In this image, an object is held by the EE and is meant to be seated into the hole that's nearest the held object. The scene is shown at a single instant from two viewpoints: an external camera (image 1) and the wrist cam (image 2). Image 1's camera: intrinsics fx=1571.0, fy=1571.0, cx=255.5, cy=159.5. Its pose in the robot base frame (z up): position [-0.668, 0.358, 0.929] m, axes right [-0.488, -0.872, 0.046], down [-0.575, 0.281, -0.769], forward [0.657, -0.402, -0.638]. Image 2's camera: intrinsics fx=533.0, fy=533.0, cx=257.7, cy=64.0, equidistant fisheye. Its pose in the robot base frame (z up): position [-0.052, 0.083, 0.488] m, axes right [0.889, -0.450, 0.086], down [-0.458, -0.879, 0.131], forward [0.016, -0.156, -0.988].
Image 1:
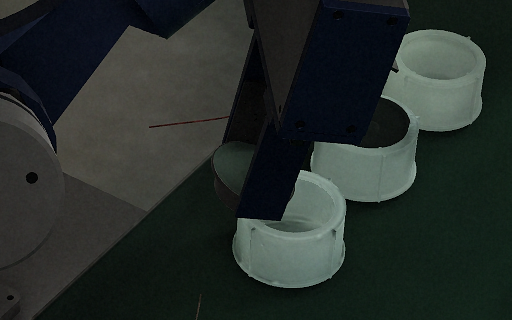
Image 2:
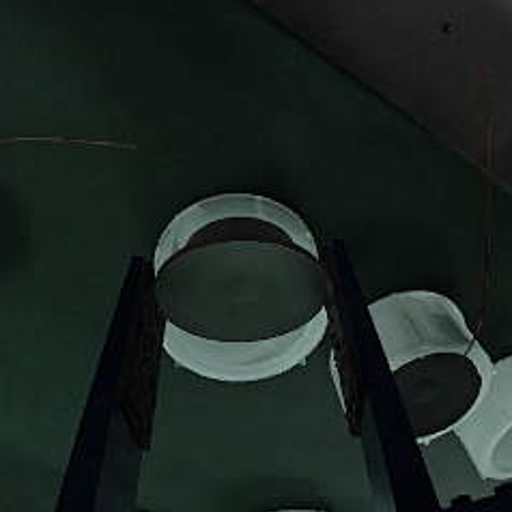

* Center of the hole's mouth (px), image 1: (292, 202)
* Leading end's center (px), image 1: (240, 196)
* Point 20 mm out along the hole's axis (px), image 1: (294, 176)
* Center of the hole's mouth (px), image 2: (241, 317)
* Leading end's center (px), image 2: (239, 249)
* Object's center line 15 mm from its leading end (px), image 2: (241, 286)
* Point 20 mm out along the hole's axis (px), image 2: (245, 351)
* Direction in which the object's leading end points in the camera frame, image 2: [-0.06, -0.48, 0.88]
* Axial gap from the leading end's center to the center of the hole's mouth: 5.2 mm
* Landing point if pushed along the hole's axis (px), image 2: (238, 242)
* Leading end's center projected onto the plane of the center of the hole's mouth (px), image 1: (240, 203)
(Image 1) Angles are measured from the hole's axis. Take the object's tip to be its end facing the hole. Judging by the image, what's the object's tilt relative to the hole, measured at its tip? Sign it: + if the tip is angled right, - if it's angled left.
-21°
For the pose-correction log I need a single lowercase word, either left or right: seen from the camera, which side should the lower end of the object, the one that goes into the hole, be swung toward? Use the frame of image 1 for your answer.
right
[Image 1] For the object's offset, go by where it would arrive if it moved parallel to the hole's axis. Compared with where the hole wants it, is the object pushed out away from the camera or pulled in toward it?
Pulled in
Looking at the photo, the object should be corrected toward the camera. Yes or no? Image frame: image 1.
No
